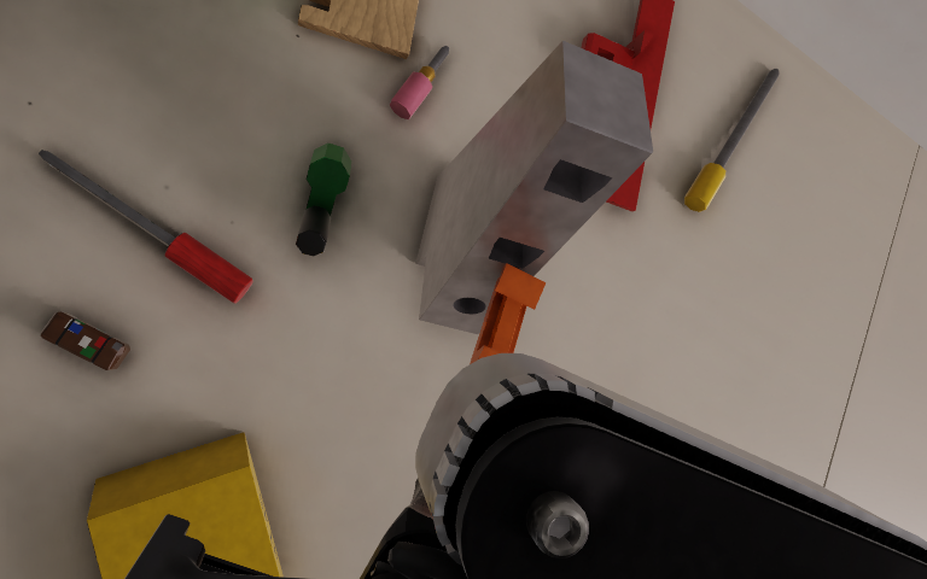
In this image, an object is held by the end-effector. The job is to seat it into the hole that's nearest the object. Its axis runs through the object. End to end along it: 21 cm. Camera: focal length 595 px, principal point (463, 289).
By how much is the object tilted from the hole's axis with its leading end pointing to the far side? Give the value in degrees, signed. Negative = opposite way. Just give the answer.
1.1

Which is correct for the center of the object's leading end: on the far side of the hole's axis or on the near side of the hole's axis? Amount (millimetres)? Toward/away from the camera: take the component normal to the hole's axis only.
far side, 14 mm

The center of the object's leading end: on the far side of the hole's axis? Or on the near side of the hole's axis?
far side

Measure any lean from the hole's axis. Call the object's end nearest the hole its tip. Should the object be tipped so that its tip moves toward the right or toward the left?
Its tip should move toward the left.

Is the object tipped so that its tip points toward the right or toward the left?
Its tip points toward the right.

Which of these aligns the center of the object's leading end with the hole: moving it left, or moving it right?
left

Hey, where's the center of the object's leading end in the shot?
(519, 279)

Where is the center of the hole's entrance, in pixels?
(513, 254)

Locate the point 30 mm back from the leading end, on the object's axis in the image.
(502, 336)

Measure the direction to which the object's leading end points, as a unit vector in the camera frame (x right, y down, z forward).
[0.29, -0.81, 0.51]

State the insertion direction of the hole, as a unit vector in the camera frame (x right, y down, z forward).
[0.06, -0.85, 0.53]

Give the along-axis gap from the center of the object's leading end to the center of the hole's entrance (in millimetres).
4 mm

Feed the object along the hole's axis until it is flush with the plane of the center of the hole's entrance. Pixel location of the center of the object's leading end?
(519, 272)
